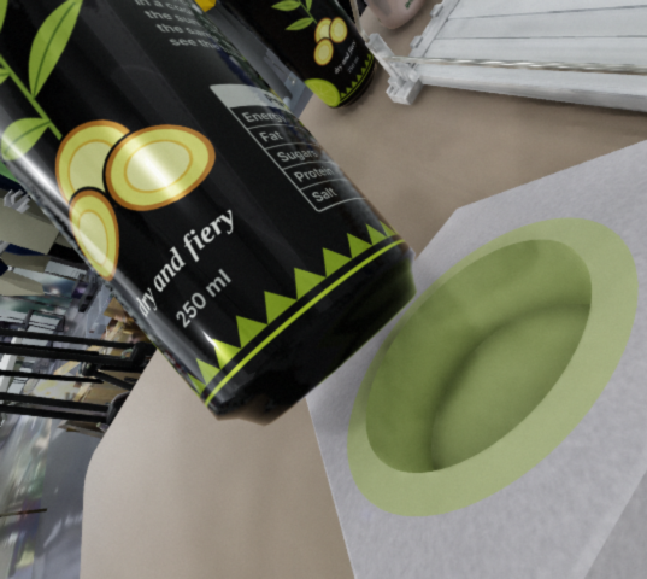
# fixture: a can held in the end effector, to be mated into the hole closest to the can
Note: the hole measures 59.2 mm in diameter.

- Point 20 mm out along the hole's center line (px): [392, 279]
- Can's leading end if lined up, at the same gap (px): [415, 300]
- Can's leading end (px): [345, 355]
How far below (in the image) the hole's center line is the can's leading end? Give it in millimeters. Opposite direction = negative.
20
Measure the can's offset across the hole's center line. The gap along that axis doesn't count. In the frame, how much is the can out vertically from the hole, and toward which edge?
20 mm, toward the bottom edge
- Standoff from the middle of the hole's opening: 13 mm
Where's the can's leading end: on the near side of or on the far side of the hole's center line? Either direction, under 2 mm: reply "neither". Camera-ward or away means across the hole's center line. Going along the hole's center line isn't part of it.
Far side
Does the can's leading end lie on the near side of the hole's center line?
No
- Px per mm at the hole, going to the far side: 2.3
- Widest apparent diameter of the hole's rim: 285 px
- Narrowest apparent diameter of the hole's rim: 153 px
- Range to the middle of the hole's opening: 7.9 cm
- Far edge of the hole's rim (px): [411, 316]
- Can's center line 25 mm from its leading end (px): [278, 277]
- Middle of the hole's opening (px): [456, 338]
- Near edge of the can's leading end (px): [342, 366]
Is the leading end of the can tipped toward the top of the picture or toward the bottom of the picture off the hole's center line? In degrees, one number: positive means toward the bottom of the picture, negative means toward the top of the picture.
9
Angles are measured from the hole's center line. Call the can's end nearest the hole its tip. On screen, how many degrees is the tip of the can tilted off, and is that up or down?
9°, down
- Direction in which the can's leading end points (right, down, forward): [0.66, 0.75, -0.03]
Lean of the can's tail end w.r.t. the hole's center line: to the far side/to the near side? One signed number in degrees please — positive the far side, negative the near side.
16
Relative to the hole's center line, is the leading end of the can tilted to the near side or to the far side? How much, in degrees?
16° to the near side
